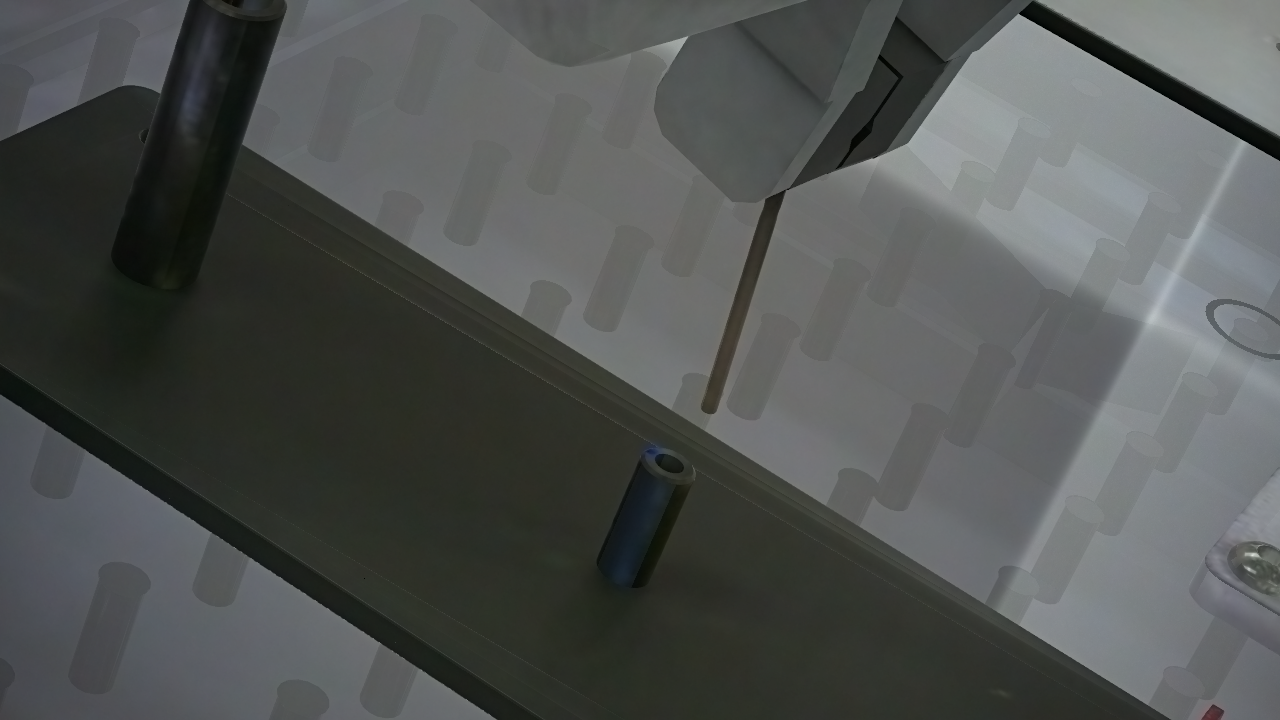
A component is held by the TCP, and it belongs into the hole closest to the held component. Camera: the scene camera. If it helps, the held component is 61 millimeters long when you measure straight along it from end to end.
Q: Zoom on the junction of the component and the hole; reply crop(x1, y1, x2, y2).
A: crop(530, 180, 880, 530)
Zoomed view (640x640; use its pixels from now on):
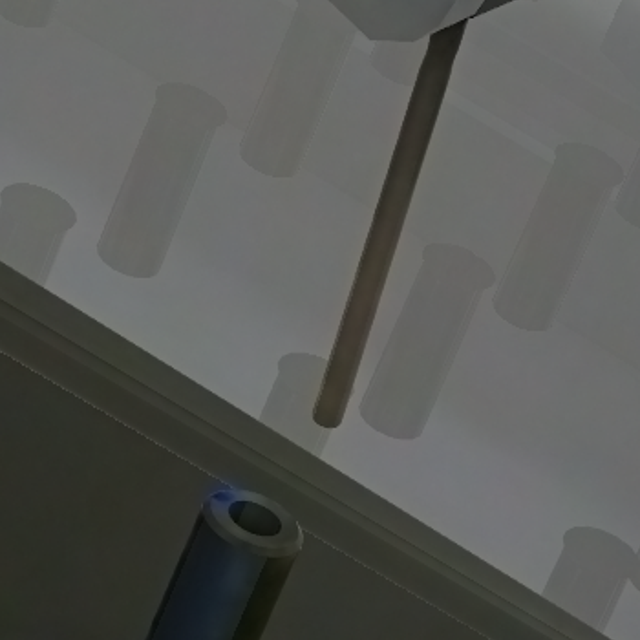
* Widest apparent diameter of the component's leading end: 31 px
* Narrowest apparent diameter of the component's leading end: 14 px

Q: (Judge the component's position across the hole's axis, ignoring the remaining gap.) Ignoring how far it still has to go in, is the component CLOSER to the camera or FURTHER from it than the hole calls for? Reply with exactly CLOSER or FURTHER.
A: FURTHER

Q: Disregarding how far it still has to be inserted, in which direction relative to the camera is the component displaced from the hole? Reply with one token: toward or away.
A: away
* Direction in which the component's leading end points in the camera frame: [-0.26, 0.85, 0.46]

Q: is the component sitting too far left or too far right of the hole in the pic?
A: too far right

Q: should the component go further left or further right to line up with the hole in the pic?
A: further left
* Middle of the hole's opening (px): (254, 518)
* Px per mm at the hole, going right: 15.5
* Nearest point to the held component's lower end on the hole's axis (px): (292, 431)
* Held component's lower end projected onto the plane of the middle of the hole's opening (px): (287, 508)

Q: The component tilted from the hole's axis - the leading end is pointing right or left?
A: Right

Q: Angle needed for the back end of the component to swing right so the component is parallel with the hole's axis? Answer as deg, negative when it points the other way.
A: 5
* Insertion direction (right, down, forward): [-0.33, 0.79, 0.51]
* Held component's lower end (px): (325, 421)

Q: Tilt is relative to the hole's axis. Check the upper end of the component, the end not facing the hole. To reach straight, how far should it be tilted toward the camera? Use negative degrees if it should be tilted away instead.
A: 3°

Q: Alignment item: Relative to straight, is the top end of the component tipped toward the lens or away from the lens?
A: The top end is tipped 3° away from the lens.
